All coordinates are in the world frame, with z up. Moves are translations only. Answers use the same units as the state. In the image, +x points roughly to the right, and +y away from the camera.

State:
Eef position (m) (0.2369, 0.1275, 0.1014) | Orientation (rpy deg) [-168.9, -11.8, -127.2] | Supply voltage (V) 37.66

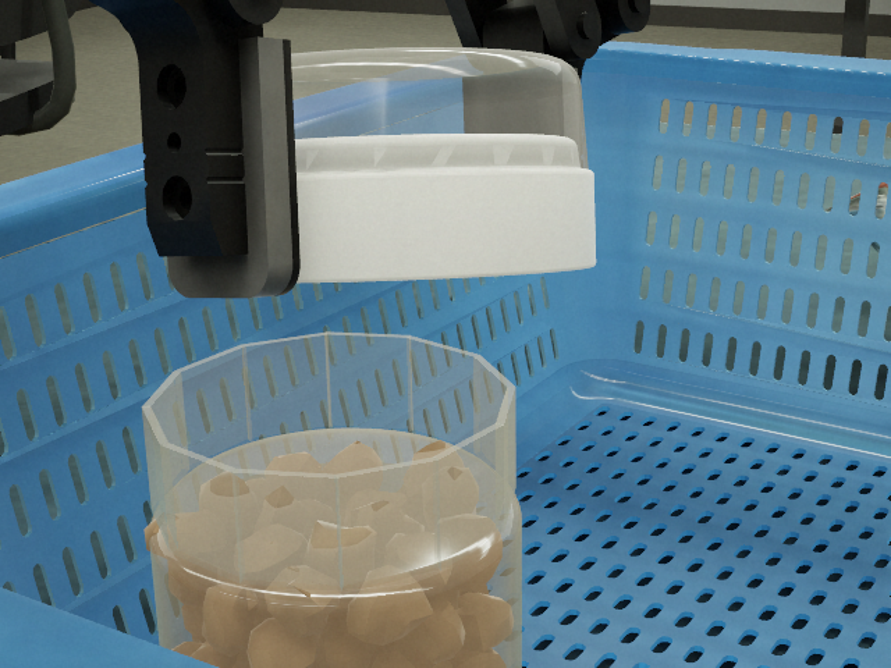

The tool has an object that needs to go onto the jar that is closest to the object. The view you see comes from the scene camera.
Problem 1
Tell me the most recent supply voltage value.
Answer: 37.66 V

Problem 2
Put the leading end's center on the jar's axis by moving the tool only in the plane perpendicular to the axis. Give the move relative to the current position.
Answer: (-0.0100, -0.0135, 0.0000)
